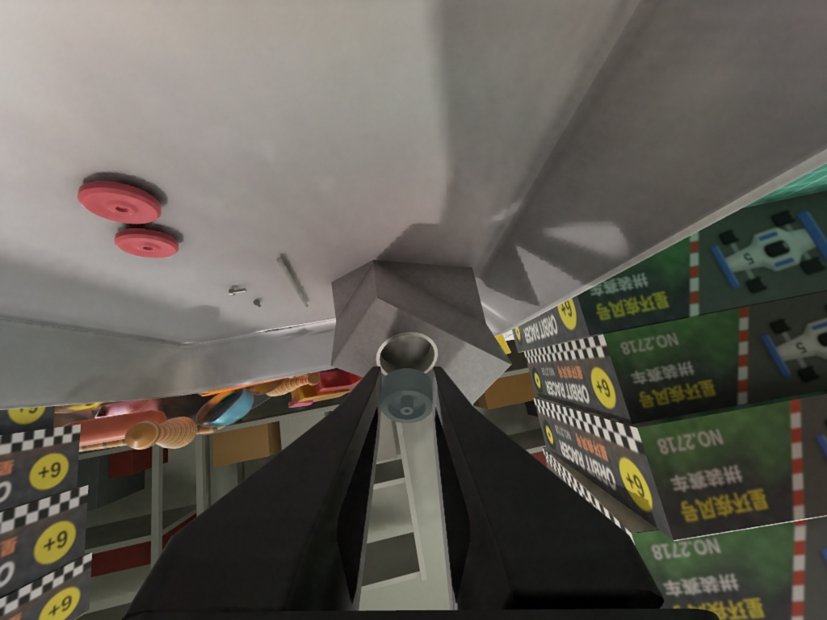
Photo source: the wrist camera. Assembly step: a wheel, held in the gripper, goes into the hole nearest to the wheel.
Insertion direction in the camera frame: [-0.15, -0.51, 0.85]
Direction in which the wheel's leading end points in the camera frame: [-0.01, -0.57, 0.82]
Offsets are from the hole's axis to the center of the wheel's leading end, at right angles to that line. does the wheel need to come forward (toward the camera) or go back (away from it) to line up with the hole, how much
forward, 12 mm
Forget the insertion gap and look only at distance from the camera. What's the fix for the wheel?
Move it toward the camera.
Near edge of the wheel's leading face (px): [403, 366]
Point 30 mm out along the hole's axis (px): [420, 419]
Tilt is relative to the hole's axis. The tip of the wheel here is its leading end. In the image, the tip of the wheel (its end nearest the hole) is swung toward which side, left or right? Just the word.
right
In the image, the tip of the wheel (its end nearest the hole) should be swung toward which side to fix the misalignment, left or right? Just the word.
left
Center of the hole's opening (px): [407, 357]
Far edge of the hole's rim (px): [411, 377]
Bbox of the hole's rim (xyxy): [379, 335, 434, 378]
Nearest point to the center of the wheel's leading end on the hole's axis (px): [408, 362]
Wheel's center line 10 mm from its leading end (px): [406, 405]
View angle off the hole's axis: 41°
